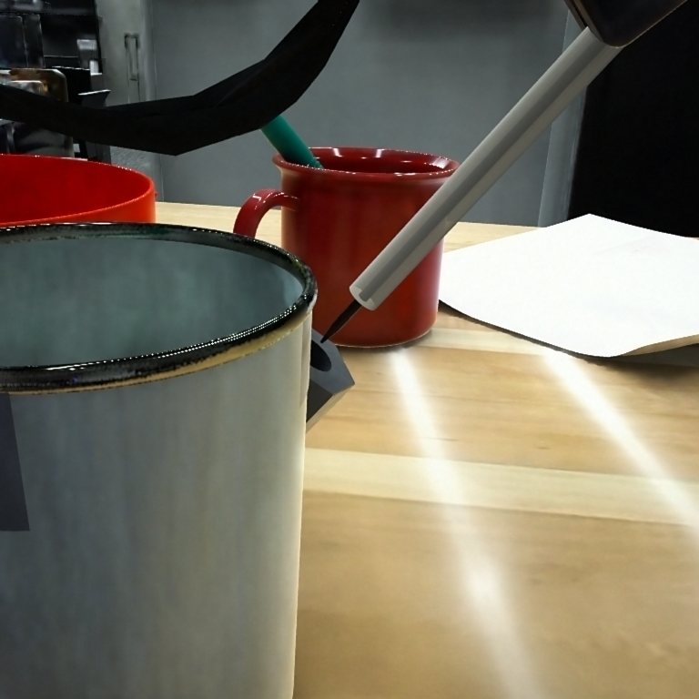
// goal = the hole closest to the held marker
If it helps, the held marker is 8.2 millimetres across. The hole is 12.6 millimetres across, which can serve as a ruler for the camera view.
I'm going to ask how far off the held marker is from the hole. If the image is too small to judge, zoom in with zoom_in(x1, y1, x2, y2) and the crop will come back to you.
zoom_in(260, 270, 400, 410)
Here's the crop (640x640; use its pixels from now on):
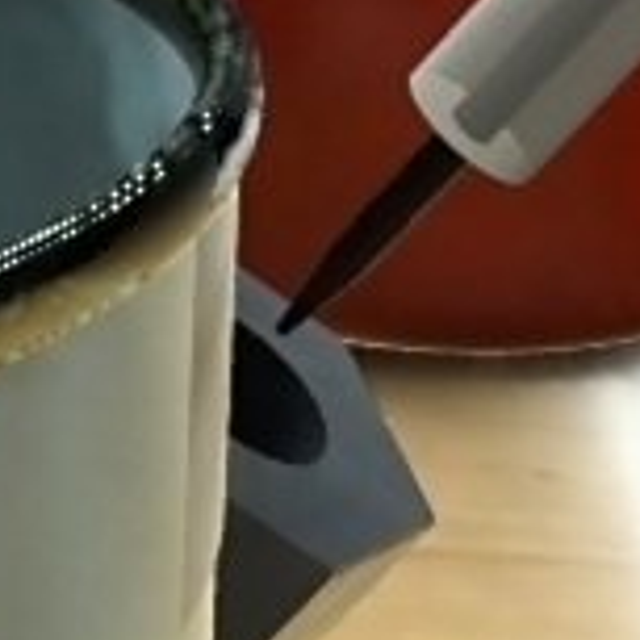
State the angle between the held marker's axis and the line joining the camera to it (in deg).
66
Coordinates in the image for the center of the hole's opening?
(240, 380)
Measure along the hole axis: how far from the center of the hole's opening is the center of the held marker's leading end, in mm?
5.5 mm
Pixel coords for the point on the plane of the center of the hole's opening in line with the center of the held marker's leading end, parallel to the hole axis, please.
(217, 399)
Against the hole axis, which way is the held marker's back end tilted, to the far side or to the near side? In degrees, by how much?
0 degrees
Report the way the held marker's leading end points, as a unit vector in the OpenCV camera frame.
[-0.64, 0.66, 0.39]
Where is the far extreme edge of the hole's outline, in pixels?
(272, 346)
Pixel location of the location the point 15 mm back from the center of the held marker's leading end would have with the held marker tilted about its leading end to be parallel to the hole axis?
(457, 140)
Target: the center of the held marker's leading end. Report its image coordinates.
(279, 331)
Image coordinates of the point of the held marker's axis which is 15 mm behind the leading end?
(458, 140)
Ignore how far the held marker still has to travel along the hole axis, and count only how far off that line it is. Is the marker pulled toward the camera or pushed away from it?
pulled
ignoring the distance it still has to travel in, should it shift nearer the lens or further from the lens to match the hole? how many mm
further from the lens, 3.7 mm
